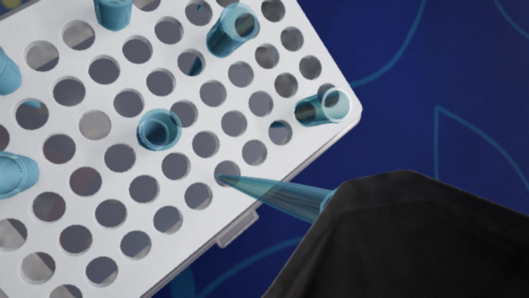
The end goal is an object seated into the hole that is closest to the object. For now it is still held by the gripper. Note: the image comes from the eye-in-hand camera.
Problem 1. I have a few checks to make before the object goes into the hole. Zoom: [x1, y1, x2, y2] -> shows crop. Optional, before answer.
[160, 120, 260, 220]
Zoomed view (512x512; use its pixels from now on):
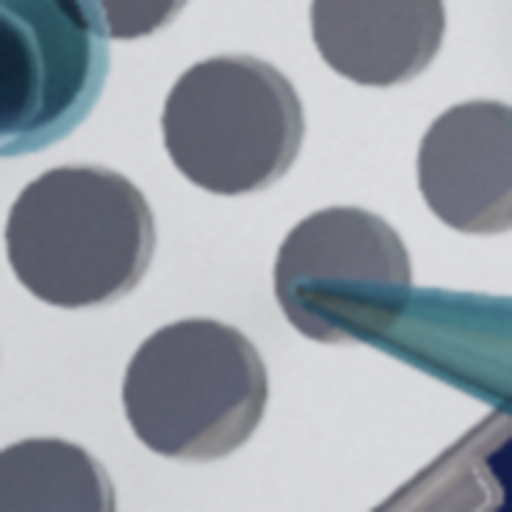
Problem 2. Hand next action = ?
Swing the object's rear end 10 deg left and 6 deg toward the top of the picture, pivoting on its leading end. Shift the object 2.5 mm right. Then guide it straight in.
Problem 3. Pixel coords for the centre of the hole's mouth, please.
(342, 276)
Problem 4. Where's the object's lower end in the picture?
(300, 290)
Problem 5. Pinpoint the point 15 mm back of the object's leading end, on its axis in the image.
(422, 326)
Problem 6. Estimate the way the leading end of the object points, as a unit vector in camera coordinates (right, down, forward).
[-0.50, -0.06, 0.86]
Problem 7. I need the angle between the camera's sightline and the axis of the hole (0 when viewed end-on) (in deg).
16 deg
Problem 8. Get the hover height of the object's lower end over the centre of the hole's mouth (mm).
0.2 mm
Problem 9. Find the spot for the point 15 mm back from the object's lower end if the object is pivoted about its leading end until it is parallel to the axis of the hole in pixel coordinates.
(376, 296)
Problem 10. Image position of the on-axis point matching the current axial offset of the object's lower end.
(343, 276)
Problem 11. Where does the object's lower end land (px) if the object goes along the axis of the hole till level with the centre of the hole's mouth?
(299, 290)
